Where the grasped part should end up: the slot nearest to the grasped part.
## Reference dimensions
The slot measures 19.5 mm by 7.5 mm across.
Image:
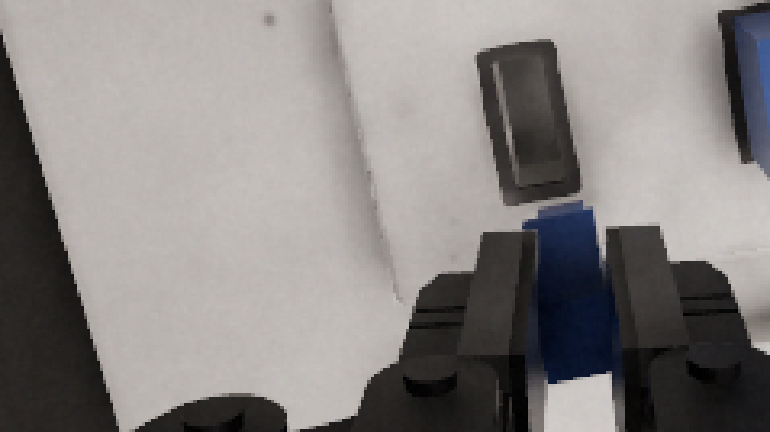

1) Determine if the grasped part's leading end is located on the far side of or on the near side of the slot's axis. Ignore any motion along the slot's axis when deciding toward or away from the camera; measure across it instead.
far side
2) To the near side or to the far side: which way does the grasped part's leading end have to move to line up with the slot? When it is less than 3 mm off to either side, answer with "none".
near side
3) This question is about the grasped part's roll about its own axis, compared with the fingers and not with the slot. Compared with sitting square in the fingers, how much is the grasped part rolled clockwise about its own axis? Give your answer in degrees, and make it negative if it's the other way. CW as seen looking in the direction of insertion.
-9
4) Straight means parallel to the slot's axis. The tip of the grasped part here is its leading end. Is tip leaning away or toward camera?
away
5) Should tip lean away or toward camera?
toward
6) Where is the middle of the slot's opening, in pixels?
(528, 123)
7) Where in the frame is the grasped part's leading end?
(573, 268)
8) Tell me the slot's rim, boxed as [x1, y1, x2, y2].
[490, 54, 565, 190]
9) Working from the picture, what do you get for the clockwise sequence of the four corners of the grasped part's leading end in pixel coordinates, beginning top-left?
(536, 209), (582, 199), (609, 327), (564, 336)
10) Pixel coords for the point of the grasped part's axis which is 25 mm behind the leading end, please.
(576, 333)
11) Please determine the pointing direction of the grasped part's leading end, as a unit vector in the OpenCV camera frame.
[-0.02, -0.18, 0.98]
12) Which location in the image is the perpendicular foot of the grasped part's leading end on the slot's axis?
(525, 159)
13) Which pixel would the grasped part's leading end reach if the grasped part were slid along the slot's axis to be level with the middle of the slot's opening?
(572, 223)
